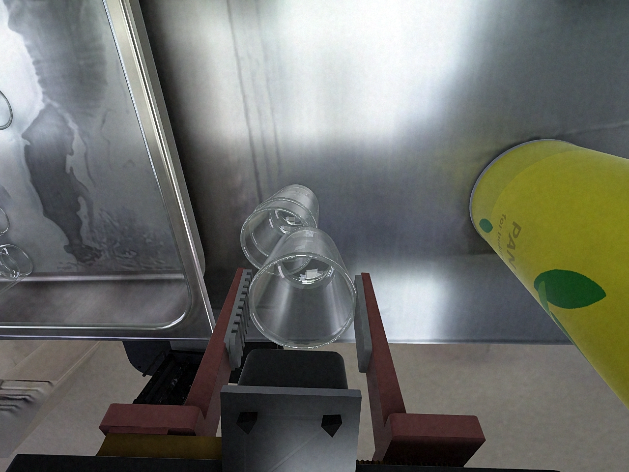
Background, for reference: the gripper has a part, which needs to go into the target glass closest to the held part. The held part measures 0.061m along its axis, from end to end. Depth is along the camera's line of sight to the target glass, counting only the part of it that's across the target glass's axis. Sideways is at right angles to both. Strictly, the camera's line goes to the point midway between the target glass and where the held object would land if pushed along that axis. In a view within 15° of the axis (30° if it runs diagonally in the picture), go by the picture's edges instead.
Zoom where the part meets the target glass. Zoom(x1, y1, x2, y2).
zoom(160, 100, 410, 350)
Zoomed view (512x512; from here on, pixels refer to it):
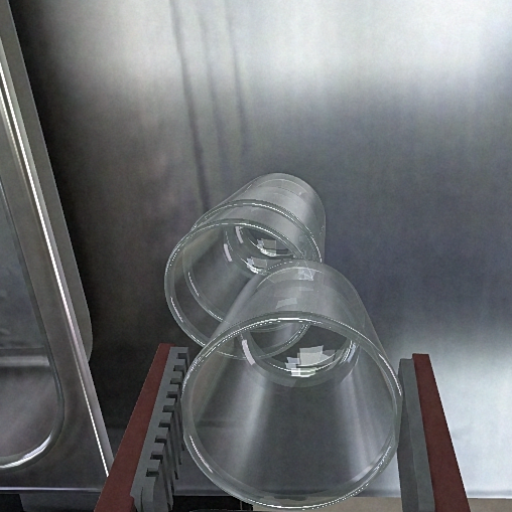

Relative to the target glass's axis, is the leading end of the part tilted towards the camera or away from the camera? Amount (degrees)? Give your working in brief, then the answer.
If it were straight, the part would be seen about 29° from end-on
It's seen about 23° from end-on
Its rear end leans 29 - 23 = 6° towards the camera, so its leading end points away from the camera
Answer: Away, 6 degrees
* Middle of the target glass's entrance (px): [239, 294]
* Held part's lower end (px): [299, 317]
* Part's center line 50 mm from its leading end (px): [292, 398]
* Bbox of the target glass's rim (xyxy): [169, 226, 310, 356]

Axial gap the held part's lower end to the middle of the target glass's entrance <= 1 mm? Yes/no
No
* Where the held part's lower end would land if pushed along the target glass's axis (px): [304, 301]
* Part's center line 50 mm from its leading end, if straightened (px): [269, 412]
